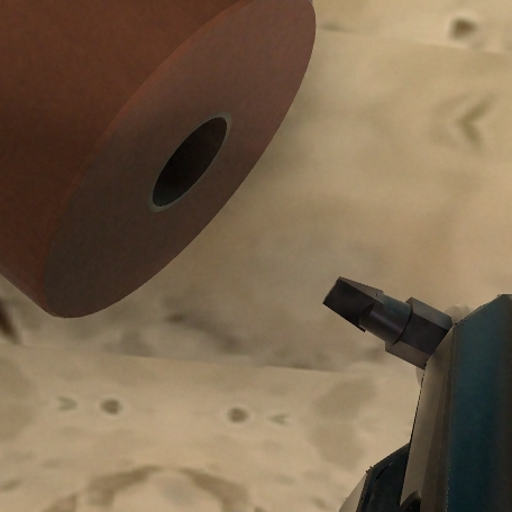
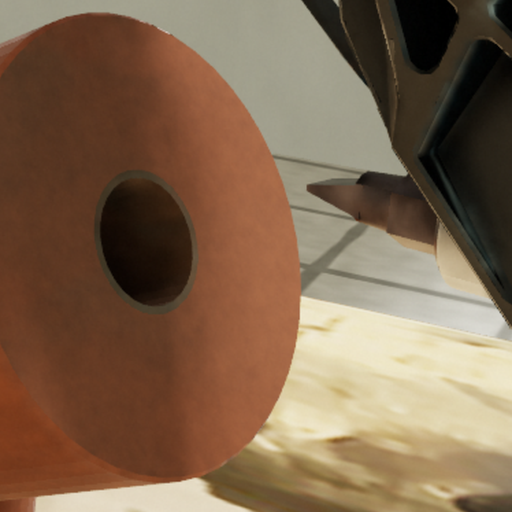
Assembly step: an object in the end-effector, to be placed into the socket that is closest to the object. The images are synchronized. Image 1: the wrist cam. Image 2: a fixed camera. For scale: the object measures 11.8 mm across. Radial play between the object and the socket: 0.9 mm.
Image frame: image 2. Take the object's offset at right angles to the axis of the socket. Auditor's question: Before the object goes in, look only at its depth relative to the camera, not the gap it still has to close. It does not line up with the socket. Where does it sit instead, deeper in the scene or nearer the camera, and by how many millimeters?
Nearer the camera, 1.1 mm

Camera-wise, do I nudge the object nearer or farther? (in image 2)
farther

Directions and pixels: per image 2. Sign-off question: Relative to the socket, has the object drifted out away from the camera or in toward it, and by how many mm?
In toward the camera, 1.1 mm

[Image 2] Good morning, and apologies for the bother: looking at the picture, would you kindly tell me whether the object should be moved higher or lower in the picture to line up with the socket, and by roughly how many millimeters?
Lower, by 1.2 mm

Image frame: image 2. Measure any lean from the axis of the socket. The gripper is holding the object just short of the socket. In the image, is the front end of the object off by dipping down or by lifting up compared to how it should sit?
up
